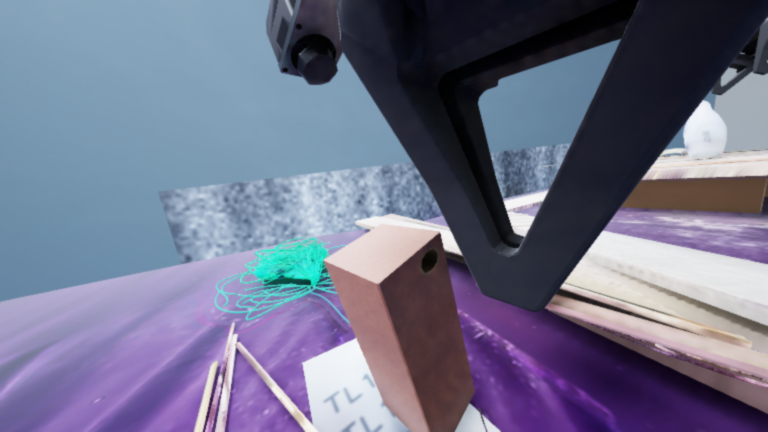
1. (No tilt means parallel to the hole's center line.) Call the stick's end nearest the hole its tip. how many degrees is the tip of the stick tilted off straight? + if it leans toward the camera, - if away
+3°
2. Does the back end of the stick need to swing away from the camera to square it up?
No
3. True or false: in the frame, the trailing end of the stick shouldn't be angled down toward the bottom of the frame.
True
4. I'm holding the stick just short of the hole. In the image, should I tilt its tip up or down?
Down
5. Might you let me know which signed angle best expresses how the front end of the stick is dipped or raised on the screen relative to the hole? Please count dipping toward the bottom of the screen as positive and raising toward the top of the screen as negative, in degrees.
-2°
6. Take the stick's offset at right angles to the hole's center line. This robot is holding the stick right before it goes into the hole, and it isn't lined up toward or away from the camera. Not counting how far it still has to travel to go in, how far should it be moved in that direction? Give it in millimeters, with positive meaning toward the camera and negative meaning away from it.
+1.1 mm
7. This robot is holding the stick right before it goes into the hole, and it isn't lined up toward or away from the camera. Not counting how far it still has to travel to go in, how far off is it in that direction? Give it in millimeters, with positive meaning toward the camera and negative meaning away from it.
-1.1 mm
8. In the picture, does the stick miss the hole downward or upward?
It misses downward in the picture.
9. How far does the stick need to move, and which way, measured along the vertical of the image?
1.9 mm toward the top
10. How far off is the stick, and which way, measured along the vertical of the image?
1.9 mm toward the bottom
